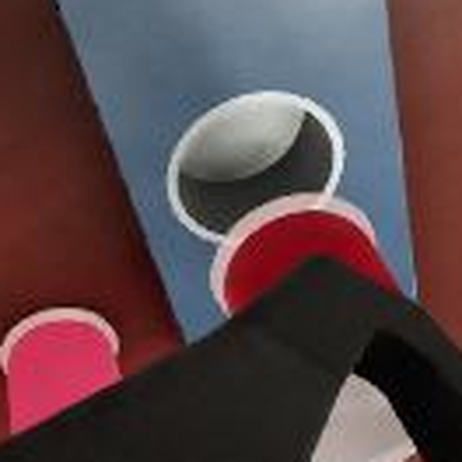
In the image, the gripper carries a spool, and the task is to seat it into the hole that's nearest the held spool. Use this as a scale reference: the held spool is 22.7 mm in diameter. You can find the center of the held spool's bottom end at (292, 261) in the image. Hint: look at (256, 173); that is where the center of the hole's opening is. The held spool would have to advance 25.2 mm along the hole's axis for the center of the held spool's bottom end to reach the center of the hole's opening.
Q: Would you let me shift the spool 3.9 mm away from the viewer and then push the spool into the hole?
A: Yes. It's already straight, so go ahead.
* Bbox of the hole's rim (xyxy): [177, 101, 334, 237]
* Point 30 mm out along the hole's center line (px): (316, 301)
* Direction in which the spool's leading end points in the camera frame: [-0.27, -0.65, 0.72]
